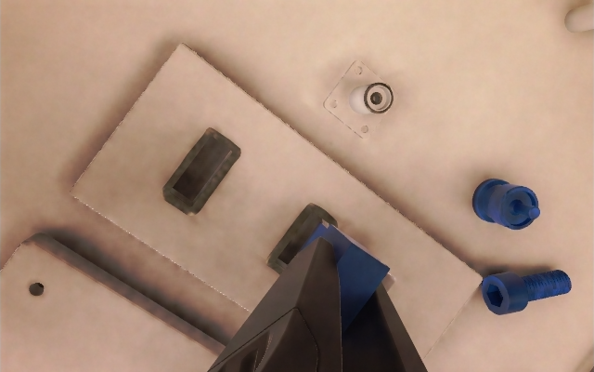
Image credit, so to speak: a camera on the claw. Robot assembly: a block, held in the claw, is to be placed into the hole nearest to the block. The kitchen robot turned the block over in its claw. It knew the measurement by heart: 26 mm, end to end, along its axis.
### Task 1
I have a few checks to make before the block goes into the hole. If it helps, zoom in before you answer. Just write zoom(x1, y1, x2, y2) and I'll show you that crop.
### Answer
zoom(230, 170, 390, 330)
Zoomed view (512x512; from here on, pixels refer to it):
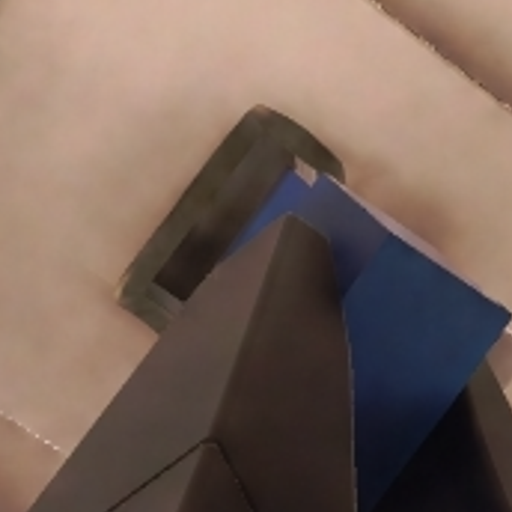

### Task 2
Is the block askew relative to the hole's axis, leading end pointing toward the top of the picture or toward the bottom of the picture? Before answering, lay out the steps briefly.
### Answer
Leading end at (267, 274)
20 mm back along its center line: (342, 363)
If it were straight, that would be at (325, 349)
The difference has a component of 15.3 px toward the bottom of the picture
At about 13.01 px/mm, that's 15.3 / 13.01 = 1.2 mm
Its tail end leans asin(1.2 / 20) = 3° that way, so its leading end points toward the top of the picture
=> up

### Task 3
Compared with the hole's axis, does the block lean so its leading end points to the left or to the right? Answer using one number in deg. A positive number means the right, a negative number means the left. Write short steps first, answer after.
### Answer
Leading end at (267, 274)
20 mm back along its center line: (342, 363)
If it were straight, that would be at (325, 349)
The difference has a component of 17.4 px to the right
At about 13.14 px/mm, that's 17.4 / 13.14 = 1.3 mm
Its tail end leans asin(1.3 / 20) = 4° that way, so its leading end points to the left
=> -4

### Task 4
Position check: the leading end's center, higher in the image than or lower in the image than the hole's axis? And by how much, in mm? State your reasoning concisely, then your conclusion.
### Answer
Leading end at (267, 274), hole at (244, 242)
Gap along the axis ≈ 8.3 mm
Pushed straight in, it lands at (247, 248)
Its miss has a component of 6.4 px toward the bottom of the picture
Scale that way ≈ 10.62 px/mm
Offset = 6.4 / 10.62 = 0.6 mm
=> lower, 0.6 mm

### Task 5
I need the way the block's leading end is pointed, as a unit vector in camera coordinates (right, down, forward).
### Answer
[-0.24, -0.19, 0.95]

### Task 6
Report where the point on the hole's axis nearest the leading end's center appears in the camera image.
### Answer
(263, 267)
